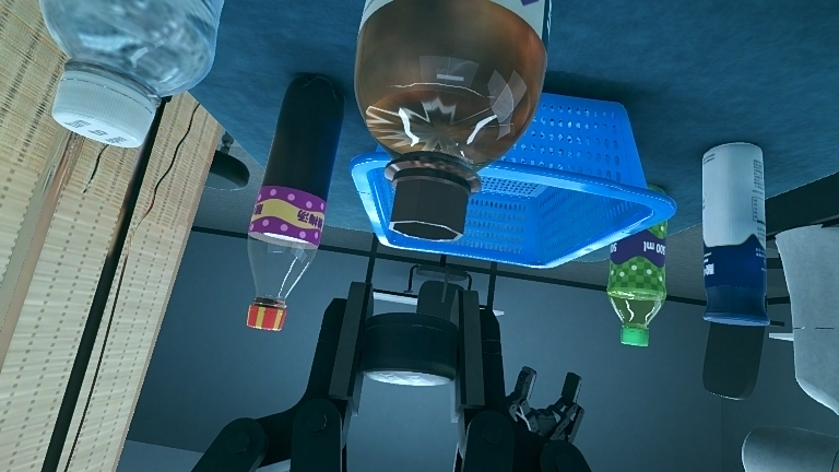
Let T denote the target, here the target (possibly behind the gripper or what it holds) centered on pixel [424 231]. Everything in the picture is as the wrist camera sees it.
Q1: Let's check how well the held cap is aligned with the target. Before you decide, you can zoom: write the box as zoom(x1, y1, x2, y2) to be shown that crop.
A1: zoom(300, 200, 530, 430)
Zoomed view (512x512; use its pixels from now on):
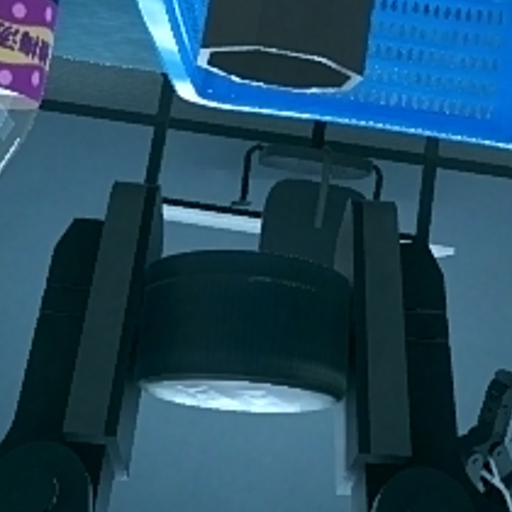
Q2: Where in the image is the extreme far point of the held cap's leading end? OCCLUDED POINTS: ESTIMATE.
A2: x=246, y=305
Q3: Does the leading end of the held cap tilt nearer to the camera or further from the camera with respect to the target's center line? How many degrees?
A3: 15 degrees further
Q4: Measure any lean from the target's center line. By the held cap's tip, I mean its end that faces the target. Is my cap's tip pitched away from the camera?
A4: Yes.
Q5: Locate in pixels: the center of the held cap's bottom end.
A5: x=248, y=280
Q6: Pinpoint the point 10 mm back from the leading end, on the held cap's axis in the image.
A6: x=242, y=350
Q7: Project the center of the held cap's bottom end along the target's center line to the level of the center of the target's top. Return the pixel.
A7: x=277, y=85
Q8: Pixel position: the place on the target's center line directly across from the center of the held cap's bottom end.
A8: x=245, y=279
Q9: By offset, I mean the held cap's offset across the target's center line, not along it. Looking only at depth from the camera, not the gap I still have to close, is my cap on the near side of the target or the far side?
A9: It's on the far side.
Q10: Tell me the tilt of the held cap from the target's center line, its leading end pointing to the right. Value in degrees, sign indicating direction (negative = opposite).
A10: -4
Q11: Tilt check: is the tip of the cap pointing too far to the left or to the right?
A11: left
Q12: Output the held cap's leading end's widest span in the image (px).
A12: 206
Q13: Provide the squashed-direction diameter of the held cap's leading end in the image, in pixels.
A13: 56
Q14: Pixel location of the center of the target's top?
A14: x=277, y=70
